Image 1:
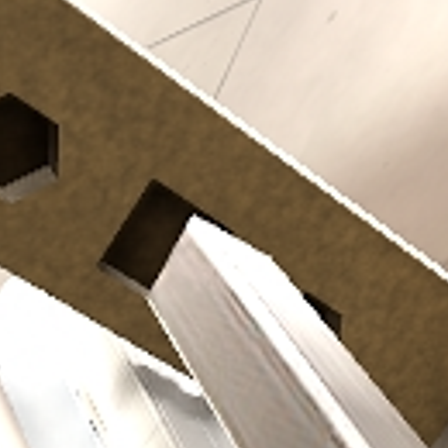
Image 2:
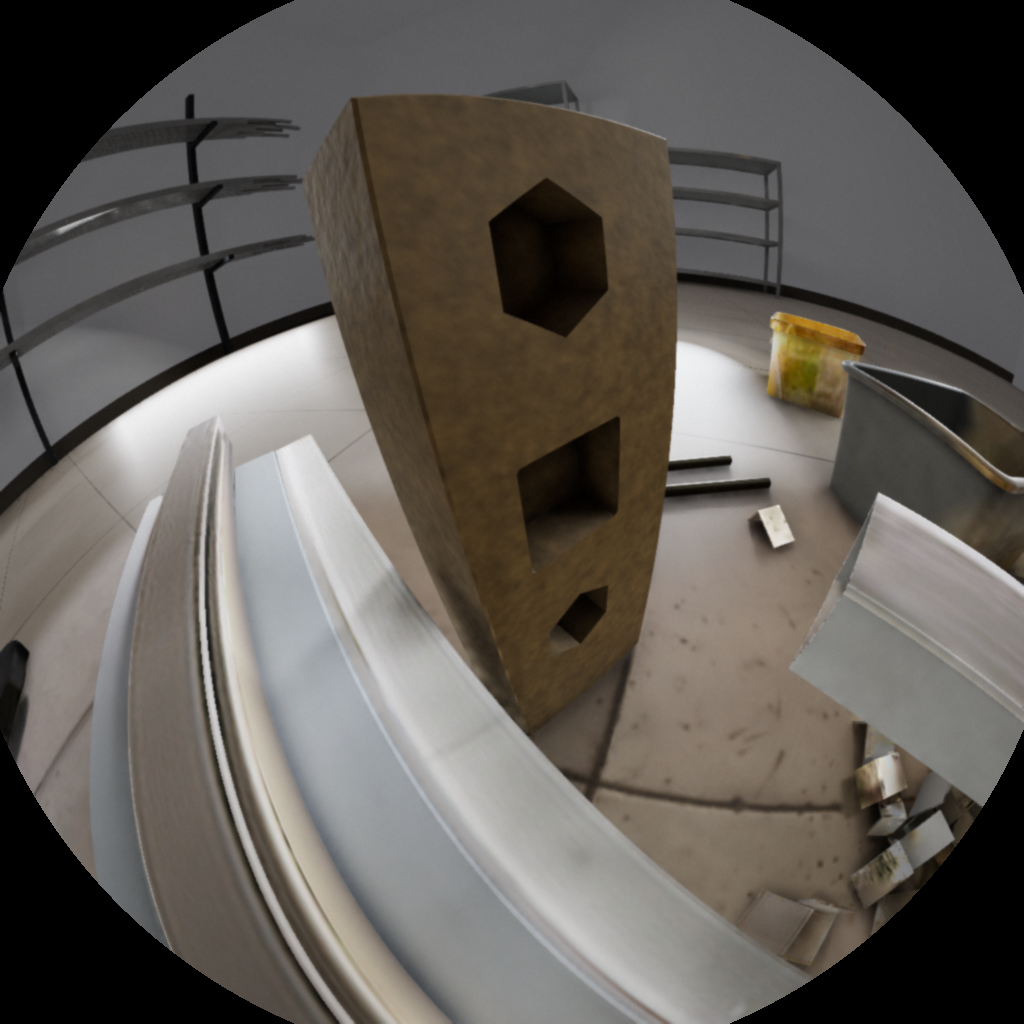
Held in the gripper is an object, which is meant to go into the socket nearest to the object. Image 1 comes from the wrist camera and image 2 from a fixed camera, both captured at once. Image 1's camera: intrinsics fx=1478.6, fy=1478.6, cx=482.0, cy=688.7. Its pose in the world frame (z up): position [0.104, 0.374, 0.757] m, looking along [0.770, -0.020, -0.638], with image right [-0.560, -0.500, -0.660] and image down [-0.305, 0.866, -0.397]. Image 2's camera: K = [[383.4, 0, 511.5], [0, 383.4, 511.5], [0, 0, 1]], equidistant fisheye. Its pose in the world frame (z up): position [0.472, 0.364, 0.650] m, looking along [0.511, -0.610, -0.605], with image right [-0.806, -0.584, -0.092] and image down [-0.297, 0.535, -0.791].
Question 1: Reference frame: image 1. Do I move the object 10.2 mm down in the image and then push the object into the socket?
Not yet. Turn the object 5° clockwise, as seen from its back end. Then make that move, and guide it straight in.
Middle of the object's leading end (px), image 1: (209, 279)
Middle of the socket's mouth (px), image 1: (166, 250)
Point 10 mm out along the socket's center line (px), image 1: (175, 261)
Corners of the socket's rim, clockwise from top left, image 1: (152, 177), (236, 233), (179, 318), (95, 267)
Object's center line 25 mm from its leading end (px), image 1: (234, 315)
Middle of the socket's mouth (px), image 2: (576, 495)
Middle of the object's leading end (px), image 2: (839, 583)
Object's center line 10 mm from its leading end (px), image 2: (886, 612)
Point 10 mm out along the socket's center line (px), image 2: (612, 516)
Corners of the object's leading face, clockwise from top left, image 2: (879, 490), (846, 589), (787, 670), (834, 579)
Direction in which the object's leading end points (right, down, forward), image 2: [-0.59, -0.42, 0.68]
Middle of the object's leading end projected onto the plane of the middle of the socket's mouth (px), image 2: (598, 453)
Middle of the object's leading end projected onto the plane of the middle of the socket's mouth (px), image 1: (158, 213)
